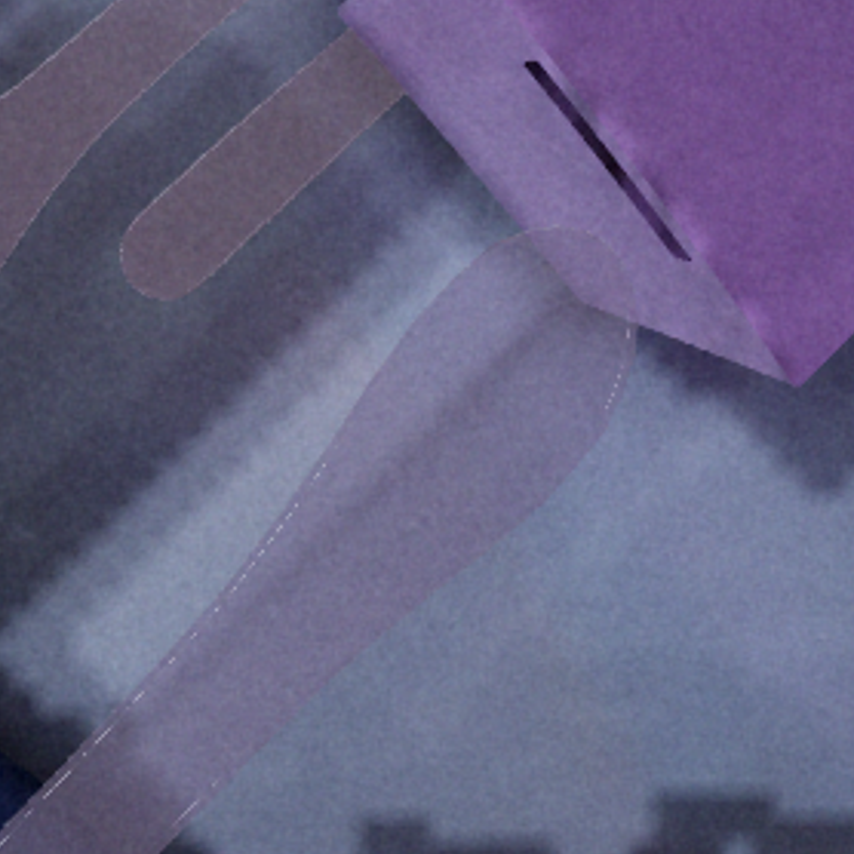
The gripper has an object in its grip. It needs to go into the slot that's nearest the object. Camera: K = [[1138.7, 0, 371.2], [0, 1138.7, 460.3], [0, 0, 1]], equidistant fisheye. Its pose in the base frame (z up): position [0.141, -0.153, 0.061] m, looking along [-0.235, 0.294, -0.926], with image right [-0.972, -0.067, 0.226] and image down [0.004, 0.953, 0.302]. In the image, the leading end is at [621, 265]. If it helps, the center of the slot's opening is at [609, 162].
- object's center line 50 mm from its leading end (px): [243, 672]
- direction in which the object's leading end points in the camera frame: [0.66, -0.70, 0.27]
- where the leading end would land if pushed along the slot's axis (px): [669, 220]
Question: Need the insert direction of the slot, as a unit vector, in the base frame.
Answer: [-0.71, -0.71, 0.00]
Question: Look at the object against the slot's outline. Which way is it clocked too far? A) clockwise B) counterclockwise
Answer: A
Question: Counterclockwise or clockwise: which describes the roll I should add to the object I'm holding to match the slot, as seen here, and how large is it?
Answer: Counterclockwise, 12°.
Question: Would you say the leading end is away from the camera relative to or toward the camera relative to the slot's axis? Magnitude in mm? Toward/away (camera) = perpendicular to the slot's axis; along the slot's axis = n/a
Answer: toward, 2 mm
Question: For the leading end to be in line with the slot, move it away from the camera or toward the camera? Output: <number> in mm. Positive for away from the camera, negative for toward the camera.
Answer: 2
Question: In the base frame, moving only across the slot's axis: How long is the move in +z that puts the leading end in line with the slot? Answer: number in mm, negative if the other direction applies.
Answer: -4
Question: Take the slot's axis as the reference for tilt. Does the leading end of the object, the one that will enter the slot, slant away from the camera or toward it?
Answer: away
